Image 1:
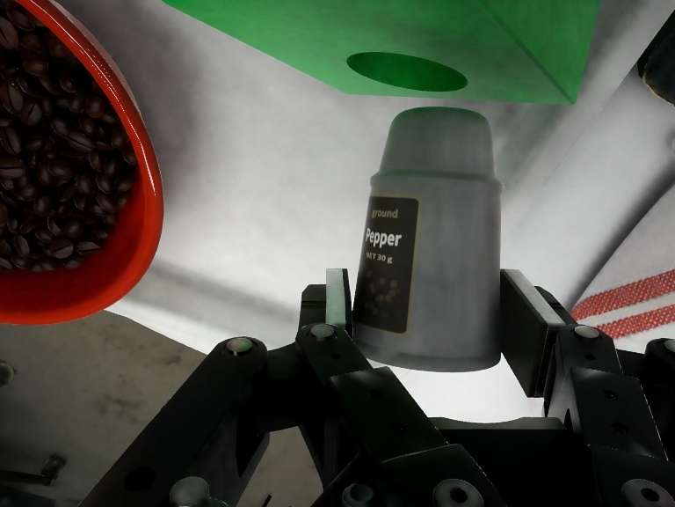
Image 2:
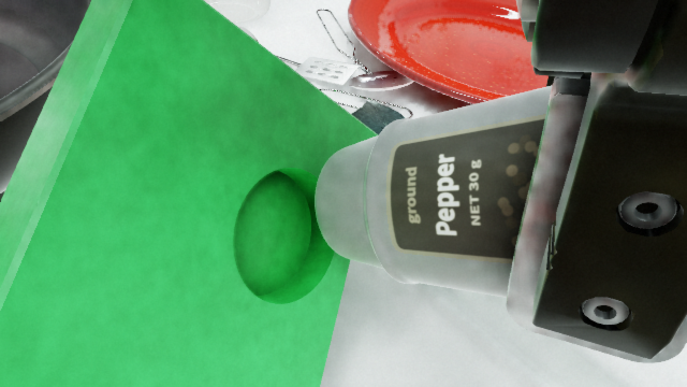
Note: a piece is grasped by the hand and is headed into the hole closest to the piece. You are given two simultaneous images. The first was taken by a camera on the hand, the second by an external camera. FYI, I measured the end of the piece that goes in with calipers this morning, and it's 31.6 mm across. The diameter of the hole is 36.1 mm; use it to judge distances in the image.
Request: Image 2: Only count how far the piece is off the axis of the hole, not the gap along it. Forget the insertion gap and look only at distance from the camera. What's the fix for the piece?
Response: Move it toward the camera.
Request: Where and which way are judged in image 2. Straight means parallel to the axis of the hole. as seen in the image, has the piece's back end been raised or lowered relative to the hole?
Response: it's been raised.
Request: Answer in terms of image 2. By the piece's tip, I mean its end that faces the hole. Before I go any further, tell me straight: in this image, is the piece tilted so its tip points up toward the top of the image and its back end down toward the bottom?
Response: No
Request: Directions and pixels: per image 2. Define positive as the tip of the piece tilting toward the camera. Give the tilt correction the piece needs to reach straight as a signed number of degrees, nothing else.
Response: -6
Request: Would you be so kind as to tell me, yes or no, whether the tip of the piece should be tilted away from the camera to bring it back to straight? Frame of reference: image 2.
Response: Yes
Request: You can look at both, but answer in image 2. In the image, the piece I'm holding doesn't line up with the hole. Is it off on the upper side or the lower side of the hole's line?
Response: upper
